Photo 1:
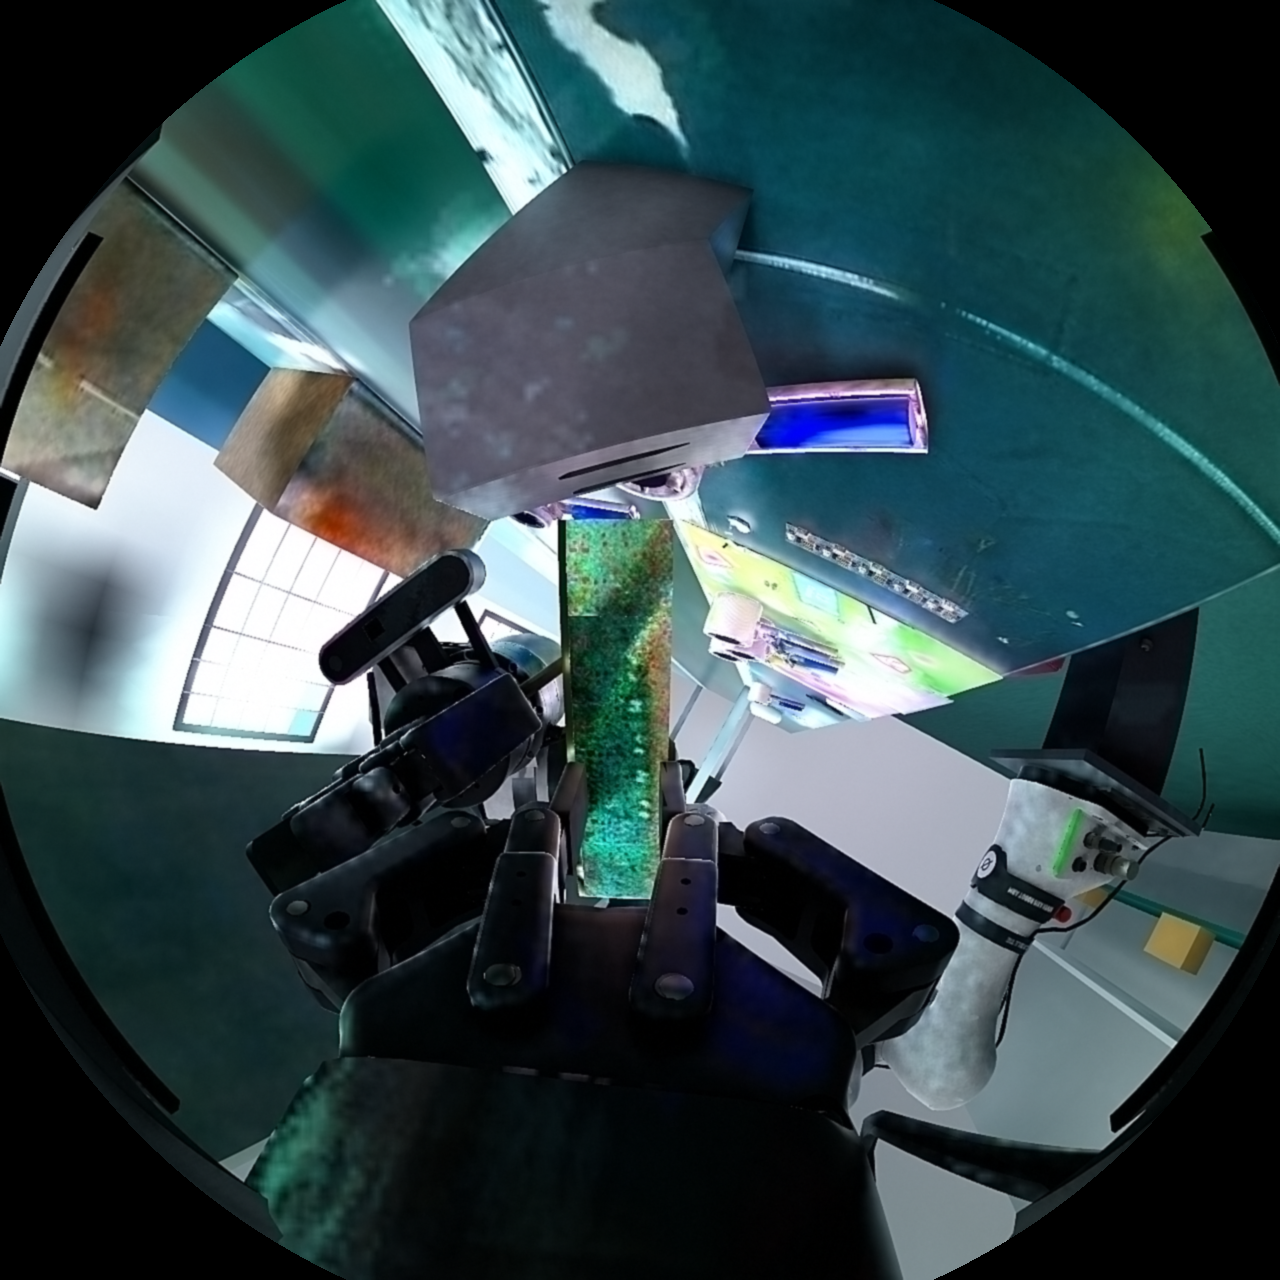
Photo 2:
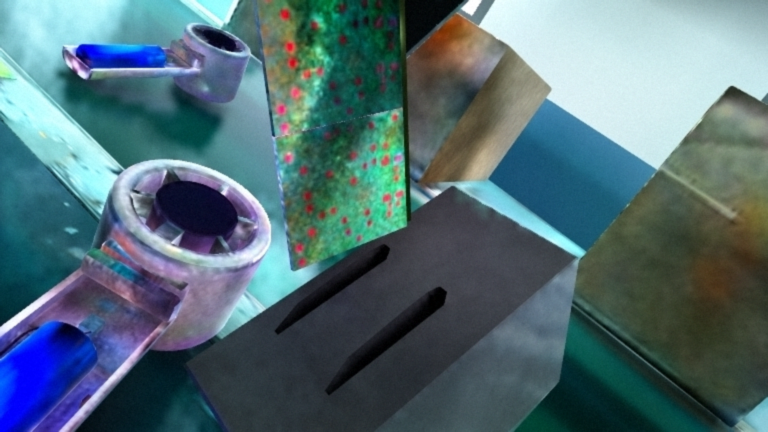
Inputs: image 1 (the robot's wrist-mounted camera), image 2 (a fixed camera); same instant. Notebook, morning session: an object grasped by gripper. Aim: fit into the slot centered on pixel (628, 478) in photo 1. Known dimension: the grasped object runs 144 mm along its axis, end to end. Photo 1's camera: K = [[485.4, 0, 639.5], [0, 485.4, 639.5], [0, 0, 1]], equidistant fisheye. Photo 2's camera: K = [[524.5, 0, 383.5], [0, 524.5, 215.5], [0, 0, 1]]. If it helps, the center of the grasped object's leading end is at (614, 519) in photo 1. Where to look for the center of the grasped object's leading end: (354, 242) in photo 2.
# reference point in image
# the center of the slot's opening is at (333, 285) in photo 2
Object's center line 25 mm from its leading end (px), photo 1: (615, 603)
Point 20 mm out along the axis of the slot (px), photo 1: (644, 542)
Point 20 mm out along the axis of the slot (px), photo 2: (315, 224)
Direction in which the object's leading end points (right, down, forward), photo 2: [0.05, 0.91, 0.41]
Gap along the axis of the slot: 11.4 mm
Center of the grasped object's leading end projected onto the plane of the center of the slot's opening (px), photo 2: (362, 276)
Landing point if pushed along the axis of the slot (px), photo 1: (605, 481)
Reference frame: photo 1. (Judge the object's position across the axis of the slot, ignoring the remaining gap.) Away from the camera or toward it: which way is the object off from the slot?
toward
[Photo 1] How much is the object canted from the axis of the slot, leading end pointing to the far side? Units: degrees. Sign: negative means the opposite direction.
-11
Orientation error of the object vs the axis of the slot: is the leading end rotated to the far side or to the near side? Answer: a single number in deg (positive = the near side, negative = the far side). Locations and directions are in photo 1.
11
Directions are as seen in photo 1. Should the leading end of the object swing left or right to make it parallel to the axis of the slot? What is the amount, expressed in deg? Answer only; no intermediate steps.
14° left
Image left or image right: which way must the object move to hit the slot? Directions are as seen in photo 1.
Image right
